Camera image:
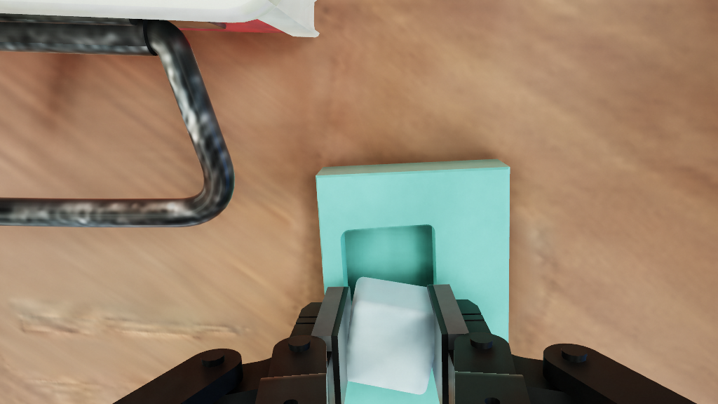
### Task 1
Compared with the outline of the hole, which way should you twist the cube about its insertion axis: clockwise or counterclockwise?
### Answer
Twist it counterclockwise.
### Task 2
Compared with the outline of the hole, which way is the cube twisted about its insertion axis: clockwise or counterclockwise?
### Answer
It's twisted clockwise.
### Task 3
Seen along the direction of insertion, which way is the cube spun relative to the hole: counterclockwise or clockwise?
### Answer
It's spun clockwise.
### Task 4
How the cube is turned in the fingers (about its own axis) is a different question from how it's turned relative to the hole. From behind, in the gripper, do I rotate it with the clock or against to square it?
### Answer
against
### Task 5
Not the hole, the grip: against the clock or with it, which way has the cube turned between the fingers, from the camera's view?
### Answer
with
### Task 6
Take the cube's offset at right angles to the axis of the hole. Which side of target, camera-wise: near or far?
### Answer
Far.
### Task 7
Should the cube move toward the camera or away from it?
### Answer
toward
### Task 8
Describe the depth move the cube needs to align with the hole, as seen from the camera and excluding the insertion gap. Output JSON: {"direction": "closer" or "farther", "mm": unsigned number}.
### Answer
{"direction": "closer", "mm": 13.2}
